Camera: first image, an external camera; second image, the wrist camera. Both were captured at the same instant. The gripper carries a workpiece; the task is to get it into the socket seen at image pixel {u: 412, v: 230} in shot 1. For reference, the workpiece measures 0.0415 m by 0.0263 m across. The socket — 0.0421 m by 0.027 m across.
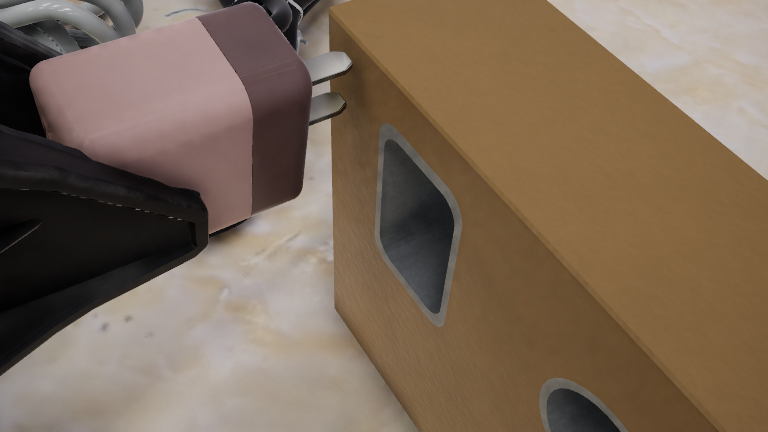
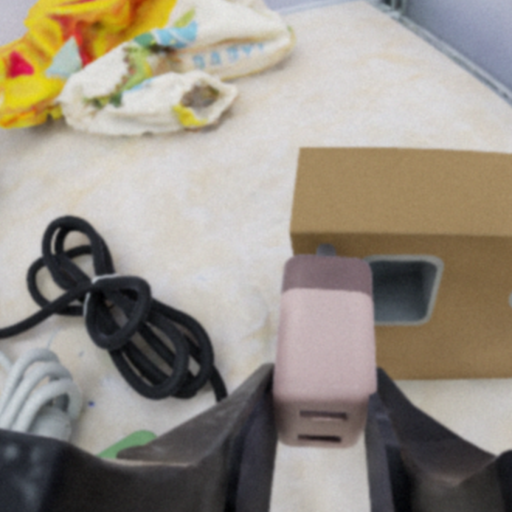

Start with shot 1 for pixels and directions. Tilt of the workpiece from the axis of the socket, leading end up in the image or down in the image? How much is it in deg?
1° down
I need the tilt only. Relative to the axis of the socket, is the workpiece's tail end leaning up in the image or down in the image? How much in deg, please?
1° up
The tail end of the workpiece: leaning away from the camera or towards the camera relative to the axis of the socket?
towards
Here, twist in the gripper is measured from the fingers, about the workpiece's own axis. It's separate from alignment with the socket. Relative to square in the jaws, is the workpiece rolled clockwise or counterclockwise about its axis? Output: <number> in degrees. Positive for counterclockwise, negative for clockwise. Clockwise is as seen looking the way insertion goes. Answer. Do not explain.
-5
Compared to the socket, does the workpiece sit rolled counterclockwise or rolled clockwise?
clockwise
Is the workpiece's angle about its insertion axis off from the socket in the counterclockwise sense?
No.
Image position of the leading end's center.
[345, 80]
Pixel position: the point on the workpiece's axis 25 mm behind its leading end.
[243, 116]
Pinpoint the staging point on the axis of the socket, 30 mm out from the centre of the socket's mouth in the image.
[297, 286]
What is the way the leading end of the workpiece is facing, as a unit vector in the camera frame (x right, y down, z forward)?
[0.83, -0.37, 0.41]
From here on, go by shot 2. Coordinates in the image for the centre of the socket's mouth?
[397, 294]
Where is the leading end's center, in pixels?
[324, 257]
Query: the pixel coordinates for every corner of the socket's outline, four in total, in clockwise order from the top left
[364, 260], [439, 261], [424, 321], [362, 321]
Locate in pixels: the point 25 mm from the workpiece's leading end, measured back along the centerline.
[323, 317]
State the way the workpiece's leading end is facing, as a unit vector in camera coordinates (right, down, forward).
[-0.02, -0.82, 0.57]
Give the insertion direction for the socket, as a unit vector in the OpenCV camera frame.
[0.00, -0.85, 0.53]
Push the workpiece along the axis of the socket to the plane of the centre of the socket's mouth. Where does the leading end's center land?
[325, 252]
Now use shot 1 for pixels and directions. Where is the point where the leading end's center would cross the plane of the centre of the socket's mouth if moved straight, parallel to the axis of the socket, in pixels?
[353, 77]
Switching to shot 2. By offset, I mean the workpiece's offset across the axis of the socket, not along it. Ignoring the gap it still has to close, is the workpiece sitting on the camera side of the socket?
Yes
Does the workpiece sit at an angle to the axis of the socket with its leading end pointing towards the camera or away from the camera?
away
